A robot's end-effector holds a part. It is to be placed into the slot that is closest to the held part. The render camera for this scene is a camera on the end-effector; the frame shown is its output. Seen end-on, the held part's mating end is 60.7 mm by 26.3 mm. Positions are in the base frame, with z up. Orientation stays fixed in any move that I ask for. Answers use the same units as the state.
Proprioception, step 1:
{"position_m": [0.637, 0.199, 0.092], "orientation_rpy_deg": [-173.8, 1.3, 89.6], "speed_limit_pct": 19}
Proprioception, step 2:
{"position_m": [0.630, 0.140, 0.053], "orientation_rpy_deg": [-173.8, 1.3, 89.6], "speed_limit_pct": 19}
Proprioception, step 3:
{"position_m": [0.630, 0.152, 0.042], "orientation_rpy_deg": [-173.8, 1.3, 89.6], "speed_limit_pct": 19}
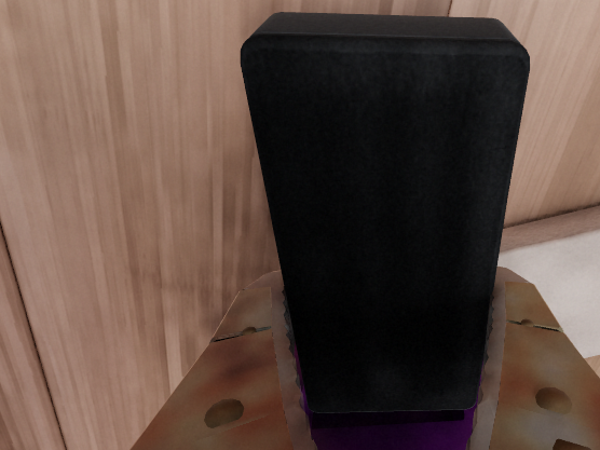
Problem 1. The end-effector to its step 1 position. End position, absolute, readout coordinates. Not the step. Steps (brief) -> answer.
Now at [0.630, 0.152, 0.042]
Move by [0.007, 0.047, 0.050]
x: 0.630 + 0.007 = 0.637
y: 0.152 + 0.047 = 0.199
z: 0.042 + 0.050 = 0.092
=> [0.637, 0.199, 0.092]
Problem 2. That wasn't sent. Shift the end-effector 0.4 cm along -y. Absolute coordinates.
[0.630, 0.148, 0.042]
